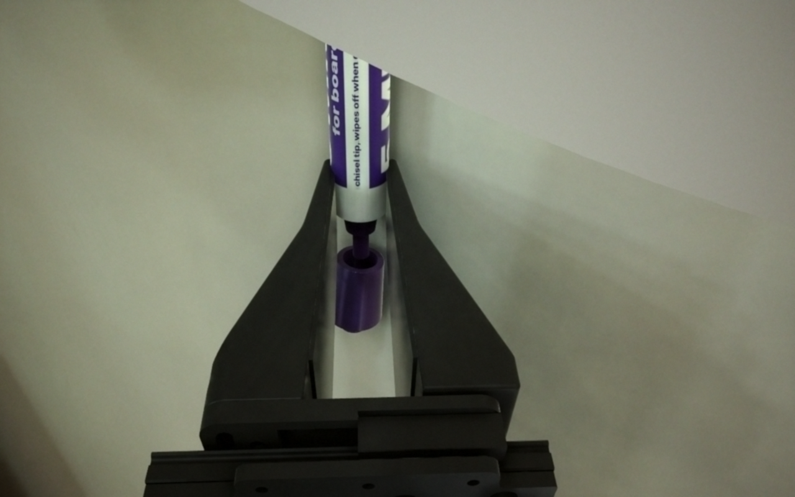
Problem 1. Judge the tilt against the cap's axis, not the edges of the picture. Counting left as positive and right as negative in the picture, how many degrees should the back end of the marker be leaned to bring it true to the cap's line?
-5.8°
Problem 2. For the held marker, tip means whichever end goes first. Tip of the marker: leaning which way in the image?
Right
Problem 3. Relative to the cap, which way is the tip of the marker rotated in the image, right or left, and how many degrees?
Right, 5.8 degrees
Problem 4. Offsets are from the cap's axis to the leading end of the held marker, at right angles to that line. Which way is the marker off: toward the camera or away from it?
Toward the camera, 2 mm.
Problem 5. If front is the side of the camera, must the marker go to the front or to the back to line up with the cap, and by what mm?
To the back, 2 mm.
